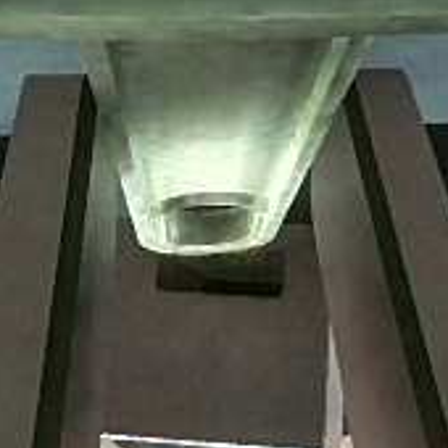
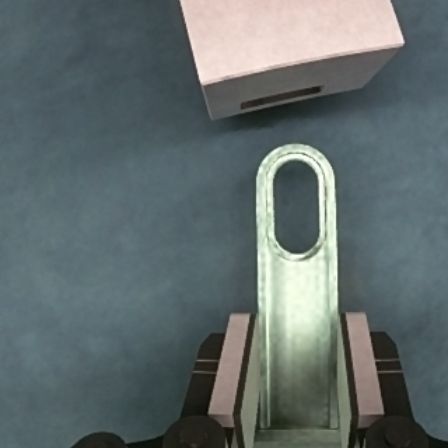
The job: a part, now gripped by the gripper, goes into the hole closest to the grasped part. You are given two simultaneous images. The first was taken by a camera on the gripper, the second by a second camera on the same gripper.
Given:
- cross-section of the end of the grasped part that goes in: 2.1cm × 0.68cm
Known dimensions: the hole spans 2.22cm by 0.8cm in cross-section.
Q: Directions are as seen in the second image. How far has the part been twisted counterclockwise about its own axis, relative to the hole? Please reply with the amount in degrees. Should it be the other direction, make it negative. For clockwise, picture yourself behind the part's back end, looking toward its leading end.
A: +8.0
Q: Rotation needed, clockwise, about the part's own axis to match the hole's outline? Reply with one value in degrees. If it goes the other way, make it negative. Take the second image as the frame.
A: +8.0
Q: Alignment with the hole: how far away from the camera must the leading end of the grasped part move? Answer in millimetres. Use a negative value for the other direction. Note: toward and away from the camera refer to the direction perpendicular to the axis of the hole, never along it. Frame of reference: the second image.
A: -4
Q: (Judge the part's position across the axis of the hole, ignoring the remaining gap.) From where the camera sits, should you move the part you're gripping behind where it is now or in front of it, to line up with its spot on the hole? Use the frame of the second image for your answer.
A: In front
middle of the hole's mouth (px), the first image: [220, 270]
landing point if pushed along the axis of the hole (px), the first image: [219, 249]
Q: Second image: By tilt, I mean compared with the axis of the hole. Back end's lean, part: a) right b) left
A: b
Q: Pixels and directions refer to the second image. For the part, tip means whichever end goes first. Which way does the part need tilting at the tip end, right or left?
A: Left
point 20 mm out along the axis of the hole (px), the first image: [196, 247]
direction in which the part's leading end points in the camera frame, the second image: [-0.03, -0.99, -0.12]
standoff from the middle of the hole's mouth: 13 mm
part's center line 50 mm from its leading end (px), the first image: [216, 126]
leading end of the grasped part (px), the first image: [205, 234]
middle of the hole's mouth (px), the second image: [282, 97]
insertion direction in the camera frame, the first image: [0.10, 0.42, 0.90]
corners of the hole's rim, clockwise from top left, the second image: [240, 102], [325, 84], [320, 92], [240, 110]
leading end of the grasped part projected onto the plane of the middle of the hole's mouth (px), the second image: [282, 99]
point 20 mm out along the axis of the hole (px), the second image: [301, 170]
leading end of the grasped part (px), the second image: [294, 144]
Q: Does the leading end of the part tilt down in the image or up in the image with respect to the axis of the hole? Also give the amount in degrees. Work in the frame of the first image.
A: down, 0.5 deg
